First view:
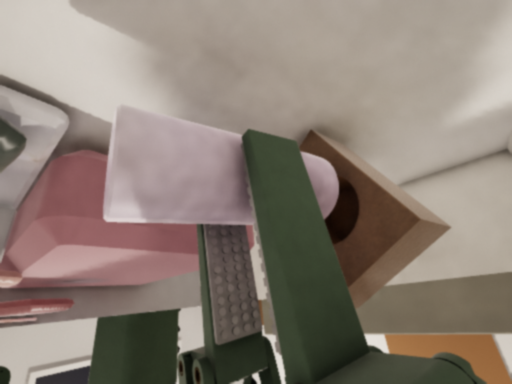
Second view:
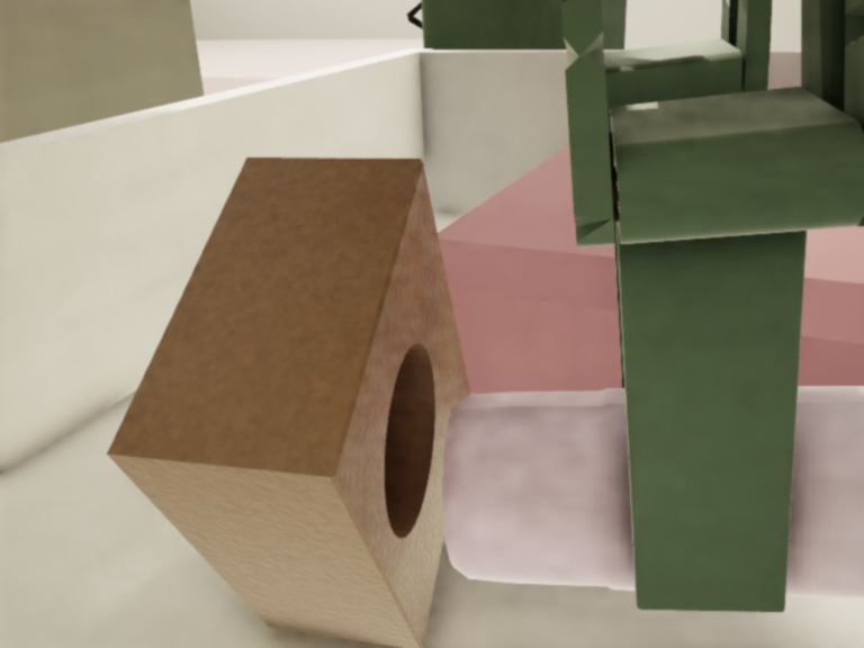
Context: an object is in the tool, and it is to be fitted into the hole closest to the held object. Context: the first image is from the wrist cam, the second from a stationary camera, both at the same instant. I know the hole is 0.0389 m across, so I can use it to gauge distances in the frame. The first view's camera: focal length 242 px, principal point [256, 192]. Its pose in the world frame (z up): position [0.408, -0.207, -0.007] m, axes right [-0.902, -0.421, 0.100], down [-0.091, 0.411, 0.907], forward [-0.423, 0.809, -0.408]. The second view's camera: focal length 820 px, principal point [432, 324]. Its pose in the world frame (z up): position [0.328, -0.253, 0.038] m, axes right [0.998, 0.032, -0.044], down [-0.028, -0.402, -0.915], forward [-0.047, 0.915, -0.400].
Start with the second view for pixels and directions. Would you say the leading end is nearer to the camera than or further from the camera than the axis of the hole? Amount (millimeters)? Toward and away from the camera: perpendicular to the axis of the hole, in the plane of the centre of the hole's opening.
further, 3.7 mm
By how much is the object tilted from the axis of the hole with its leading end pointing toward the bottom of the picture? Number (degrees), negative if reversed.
5
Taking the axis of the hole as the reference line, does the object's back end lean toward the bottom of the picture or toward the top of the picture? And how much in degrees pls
up, 5°
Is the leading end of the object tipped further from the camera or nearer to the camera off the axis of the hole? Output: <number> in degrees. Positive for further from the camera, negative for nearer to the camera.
-1
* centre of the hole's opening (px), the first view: [326, 209]
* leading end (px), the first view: [314, 190]
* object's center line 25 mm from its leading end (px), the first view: [278, 185]
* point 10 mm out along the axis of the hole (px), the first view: [314, 206]
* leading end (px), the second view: [457, 484]
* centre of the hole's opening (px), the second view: [412, 439]
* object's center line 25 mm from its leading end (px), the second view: [583, 486]
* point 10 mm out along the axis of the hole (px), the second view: [461, 443]
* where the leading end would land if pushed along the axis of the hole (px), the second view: [413, 480]
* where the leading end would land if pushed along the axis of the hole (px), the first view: [324, 193]
